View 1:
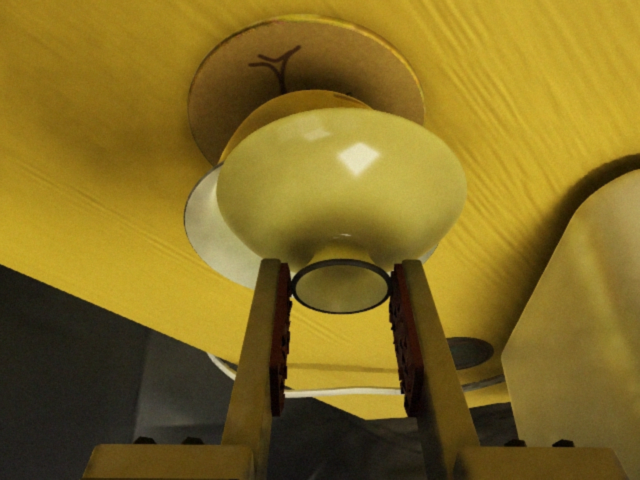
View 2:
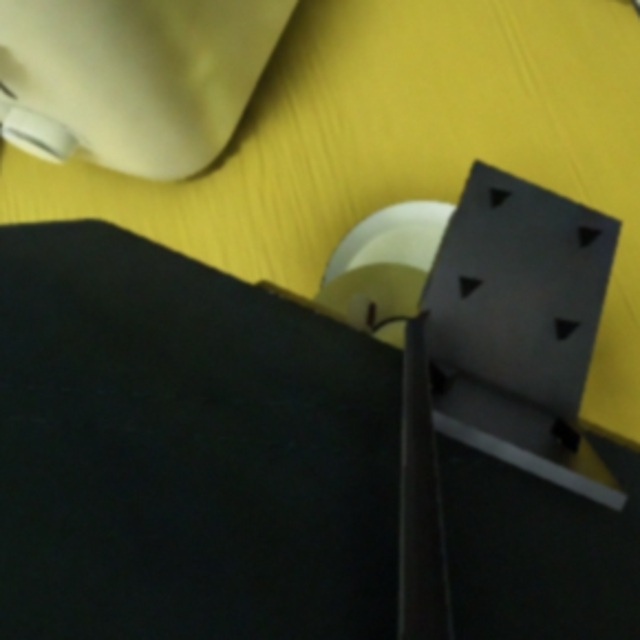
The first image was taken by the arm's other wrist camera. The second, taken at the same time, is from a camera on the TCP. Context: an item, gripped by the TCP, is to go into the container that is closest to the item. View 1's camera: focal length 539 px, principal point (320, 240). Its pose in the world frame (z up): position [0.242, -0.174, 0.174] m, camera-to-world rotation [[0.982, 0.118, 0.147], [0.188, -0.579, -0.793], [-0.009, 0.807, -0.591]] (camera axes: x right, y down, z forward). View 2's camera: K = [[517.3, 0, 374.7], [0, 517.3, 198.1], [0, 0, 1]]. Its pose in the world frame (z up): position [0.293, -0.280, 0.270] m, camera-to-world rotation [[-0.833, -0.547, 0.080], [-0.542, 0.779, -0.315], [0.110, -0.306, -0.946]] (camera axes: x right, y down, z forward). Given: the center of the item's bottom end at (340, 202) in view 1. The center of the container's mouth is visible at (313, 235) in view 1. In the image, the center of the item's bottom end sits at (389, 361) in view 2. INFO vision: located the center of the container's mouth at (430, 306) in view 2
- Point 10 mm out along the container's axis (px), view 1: (313, 258)
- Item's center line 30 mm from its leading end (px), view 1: (341, 287)
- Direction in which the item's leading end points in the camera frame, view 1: [0.01, -0.81, 0.59]
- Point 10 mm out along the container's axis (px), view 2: (435, 303)
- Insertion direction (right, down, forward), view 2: [-0.11, 0.31, 0.95]
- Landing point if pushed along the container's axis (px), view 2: (386, 361)
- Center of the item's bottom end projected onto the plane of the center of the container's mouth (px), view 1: (340, 184)
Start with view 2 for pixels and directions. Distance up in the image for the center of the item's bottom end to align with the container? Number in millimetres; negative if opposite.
22
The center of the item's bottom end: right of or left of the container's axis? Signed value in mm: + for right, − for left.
-18
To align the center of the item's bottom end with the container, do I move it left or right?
Right
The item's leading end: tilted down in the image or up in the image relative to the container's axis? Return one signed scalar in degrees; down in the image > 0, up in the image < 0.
0.1
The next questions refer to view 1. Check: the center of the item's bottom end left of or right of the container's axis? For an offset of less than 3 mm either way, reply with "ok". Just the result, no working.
Right
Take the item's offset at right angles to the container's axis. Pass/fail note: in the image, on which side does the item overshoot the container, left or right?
Right
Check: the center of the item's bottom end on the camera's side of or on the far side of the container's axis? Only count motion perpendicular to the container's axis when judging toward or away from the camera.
Camera's side
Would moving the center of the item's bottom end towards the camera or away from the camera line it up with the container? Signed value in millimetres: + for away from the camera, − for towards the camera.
27
